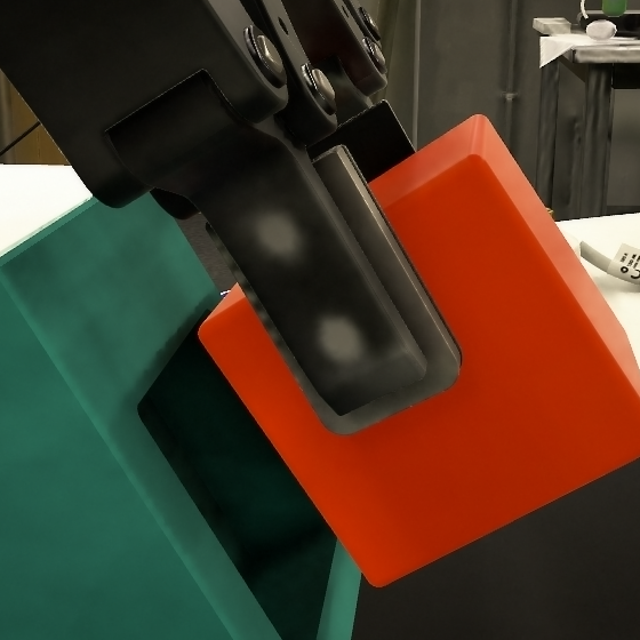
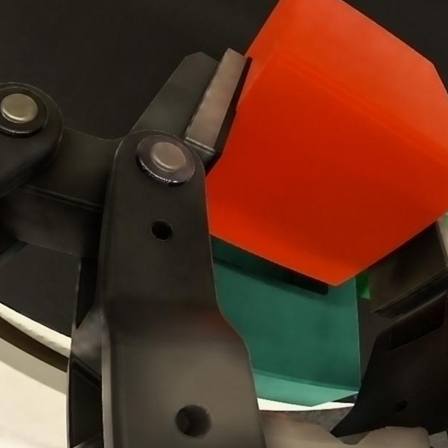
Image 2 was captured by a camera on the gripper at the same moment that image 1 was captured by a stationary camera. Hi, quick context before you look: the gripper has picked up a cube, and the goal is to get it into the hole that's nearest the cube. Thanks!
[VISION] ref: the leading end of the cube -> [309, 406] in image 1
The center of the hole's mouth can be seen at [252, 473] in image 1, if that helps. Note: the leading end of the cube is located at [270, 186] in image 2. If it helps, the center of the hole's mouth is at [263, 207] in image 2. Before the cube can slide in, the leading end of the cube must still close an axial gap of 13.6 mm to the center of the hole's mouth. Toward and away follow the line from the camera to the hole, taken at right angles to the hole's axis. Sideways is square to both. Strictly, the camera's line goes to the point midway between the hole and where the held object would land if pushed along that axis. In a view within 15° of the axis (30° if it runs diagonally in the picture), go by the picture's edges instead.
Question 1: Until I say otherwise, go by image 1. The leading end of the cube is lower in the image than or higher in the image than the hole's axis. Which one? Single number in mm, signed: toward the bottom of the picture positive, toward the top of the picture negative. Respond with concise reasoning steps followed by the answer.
Leading end at [309, 406], hole at [252, 473]
Gap along the axis ≈ 13.6 mm
Pushed straight in, it lands at [243, 438]
Its miss has a component of 34.8 px toward the top of the picture
Scale that way ≈ 5.77 px/mm
Offset = 34.8 / 5.77 = 6.0 mm
Answer: -6.0
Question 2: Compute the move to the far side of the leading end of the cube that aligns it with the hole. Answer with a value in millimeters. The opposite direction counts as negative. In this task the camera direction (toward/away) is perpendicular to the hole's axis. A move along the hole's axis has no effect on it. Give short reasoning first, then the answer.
Image 1: leading end at [309, 406], hole at [252, 473]
Image 2: leading end at [270, 186], hole at [263, 207]
Let g be the gap along the axis, d the offset away from image 1's camera, and s the offset downward in image 1
s ≈ -6.0 mm
In image 1 it looks 13.8 mm out along the axis: 0.93 g + 0.37 d + 0.01 s = 13.8
In image 2 it looks -2.4 mm across the axis (right is positive): -0.99 d - 0.12 s = -2.4
Solving: g = 13.6 mm, d = 3.2 mm
Answer: -3.2
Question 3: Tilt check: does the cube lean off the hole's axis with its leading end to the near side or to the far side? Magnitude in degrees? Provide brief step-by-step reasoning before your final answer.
Leading end at [309, 406]
30 mm back along its center line: [457, 319]
If it were straight, that would be at [464, 329]
The difference has a component of 1.1 px to the near side
At about 0.93 px/mm, that's 1.1 / 0.93 = 1.2 mm
Its rear end leans asin(1.2 / 30) = 2° that way, so its leading end points to the far side
Answer: far side, 2°
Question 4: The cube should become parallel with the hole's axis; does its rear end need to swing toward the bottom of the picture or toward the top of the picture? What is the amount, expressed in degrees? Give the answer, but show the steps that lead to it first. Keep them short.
Leading end at [309, 406]
30 mm back along its center line: [457, 319]
If it were straight, that would be at [464, 329]
The difference has a component of 11.0 px toward the top of the picture
At about 6.1 px/mm, that's 11.0 / 6.1 = 1.8 mm
Its rear end leans asin(1.8 / 30) = 3° that way, so its leading end points toward the bottom of the picture
Answer: down, 3°
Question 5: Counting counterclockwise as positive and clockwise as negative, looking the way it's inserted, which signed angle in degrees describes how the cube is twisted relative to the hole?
-2°
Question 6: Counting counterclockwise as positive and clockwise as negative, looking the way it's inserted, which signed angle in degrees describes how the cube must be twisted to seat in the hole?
2°
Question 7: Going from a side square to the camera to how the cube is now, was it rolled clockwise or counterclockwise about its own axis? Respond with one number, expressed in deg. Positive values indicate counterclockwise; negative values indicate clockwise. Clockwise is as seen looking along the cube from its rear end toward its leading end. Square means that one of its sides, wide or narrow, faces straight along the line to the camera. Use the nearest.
+14
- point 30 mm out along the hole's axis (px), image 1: [404, 399]
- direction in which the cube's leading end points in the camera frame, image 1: [-0.80, 0.51, 0.31]
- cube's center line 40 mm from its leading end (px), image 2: [358, 90]
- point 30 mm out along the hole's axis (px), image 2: [316, 146]
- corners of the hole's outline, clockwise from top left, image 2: [209, 127], [324, 184], [328, 296], [171, 237]
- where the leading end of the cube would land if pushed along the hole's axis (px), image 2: [248, 212]
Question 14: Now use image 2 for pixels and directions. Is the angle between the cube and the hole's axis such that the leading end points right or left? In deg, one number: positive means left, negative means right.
+3
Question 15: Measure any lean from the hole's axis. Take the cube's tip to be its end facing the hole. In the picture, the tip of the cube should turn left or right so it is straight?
right
